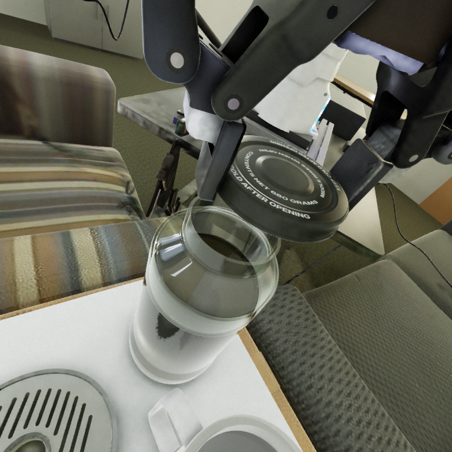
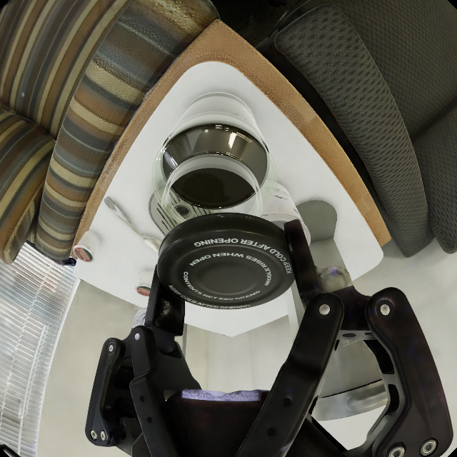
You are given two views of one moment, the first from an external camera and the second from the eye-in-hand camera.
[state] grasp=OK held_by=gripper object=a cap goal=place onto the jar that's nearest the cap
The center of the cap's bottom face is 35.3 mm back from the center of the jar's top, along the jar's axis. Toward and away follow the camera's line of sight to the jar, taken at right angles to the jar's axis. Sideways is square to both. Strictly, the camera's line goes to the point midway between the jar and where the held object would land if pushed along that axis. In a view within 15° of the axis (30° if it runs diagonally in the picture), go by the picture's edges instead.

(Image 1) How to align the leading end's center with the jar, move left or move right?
Left
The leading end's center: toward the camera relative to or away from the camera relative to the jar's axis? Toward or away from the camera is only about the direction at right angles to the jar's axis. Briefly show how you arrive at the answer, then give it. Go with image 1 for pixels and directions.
Image 1: leading end at (276, 189), jar at (236, 223)
Image 2: leading end at (227, 264), jar at (211, 210)
Let g be the gap along the axis, d the offset away from image 1's camera, and s the offset to the right in image 1
s ≈ 9.3 mm
In image 1 it looks 24.2 mm out along the axis: 0.78 g + 0.63 d - 0.03 s = 24.2
In image 2 it looks 25.7 mm out along the axis: 0.62 g - 0.79 d + 0.03 s = 25.7
Solving: g = 35.1 mm, d = -4.6 mm
=> Toward
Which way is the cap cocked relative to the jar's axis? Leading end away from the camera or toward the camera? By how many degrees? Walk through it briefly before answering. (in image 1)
Leading end at (276, 189)
10 mm back along its center line: (286, 172)
If it were straight, that would be at (286, 172)
The difference has a component of 0.3 px toward the camera
At about 0.9 px/mm, that's 0.3 / 0.9 = 0.3 mm
Its tail end leans asin(0.3 / 10) = 2° that way, so its leading end points away from the camera
=> 2 degrees away
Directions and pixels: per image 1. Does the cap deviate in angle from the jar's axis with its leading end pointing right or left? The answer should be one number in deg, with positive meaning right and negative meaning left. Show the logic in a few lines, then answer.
Leading end at (276, 189)
10 mm back along its center line: (286, 172)
If it were straight, that would be at (286, 172)
The difference has a component of 0.4 px left
At about 2.16 px/mm, that's 0.4 / 2.16 = 0.2 mm
Its tail end leans asin(0.2 / 10) = 1° that way, so its leading end points right
=> 1
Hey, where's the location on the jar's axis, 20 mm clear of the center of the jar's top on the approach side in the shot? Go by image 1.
(250, 198)
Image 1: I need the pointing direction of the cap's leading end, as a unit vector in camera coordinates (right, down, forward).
[-0.32, 0.66, 0.68]
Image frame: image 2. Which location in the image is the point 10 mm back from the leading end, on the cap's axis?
(227, 281)
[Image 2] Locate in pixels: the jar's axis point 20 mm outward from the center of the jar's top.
(210, 234)
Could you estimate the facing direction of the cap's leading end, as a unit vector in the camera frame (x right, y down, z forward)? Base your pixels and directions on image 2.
[0.00, -0.70, 0.71]
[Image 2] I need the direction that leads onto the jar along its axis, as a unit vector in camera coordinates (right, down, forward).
[-0.02, -0.68, 0.73]
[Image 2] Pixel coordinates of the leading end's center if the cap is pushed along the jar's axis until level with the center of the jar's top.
(226, 218)
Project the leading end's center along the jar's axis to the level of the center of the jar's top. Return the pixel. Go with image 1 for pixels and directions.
(247, 235)
